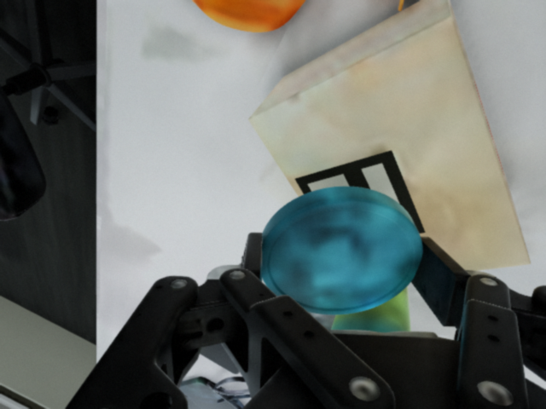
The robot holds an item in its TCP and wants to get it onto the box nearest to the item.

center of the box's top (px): (389, 192)
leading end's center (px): (336, 250)
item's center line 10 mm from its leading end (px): (339, 266)
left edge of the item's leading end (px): (259, 249)
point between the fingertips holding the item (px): (333, 246)
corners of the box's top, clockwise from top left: (245, 119), (451, 14), (532, 265), (355, 287)
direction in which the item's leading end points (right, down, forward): [0.01, -0.59, 0.81]
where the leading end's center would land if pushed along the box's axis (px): (349, 200)
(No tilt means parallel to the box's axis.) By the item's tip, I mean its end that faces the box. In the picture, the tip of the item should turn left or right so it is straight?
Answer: right
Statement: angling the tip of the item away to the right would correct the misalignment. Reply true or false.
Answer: true
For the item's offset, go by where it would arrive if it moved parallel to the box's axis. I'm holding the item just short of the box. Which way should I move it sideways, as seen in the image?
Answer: Right.
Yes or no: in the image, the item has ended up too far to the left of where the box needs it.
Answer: Yes
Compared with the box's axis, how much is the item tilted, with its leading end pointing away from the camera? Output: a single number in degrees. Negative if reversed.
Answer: 4
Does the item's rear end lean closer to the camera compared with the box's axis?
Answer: yes
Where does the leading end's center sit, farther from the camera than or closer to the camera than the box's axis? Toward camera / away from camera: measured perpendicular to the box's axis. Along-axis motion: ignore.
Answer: farther
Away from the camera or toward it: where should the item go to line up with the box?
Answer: Toward it
